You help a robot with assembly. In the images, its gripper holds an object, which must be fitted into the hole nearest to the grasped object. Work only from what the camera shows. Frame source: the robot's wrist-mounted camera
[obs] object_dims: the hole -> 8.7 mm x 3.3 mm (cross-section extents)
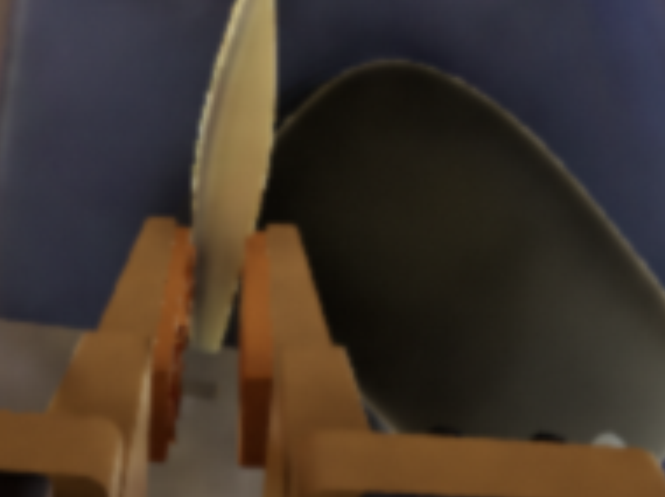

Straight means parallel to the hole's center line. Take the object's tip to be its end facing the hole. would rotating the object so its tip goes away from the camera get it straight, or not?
yes
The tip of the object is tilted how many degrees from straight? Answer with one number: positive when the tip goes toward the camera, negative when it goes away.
+5°
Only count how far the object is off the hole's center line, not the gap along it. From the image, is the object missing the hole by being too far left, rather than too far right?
No
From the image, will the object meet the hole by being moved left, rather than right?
Yes
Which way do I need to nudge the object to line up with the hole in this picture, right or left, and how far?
Left, 1 mm
